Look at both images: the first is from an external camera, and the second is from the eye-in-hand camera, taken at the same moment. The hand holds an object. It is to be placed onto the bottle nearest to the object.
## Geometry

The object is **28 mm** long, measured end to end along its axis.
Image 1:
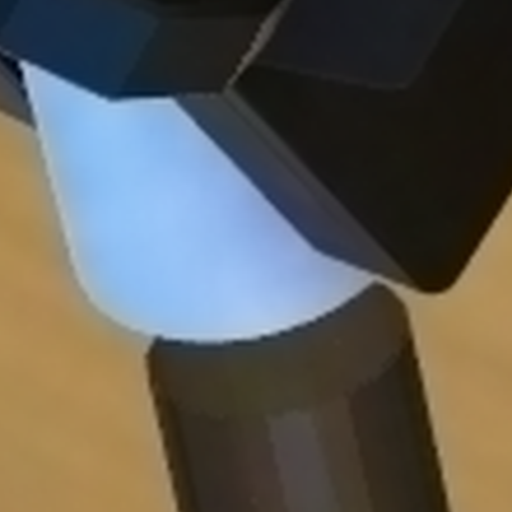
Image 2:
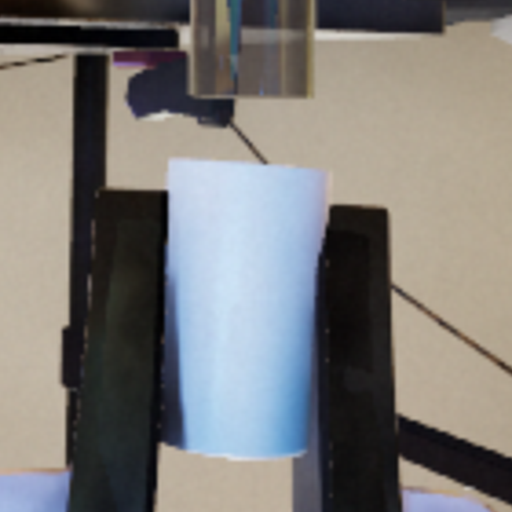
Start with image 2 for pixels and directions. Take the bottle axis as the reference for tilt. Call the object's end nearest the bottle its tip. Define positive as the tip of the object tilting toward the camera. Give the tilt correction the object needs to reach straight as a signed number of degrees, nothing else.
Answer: 6

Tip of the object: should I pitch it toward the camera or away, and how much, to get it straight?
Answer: Toward, 6°

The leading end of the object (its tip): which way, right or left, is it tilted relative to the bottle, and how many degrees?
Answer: Right, 3°
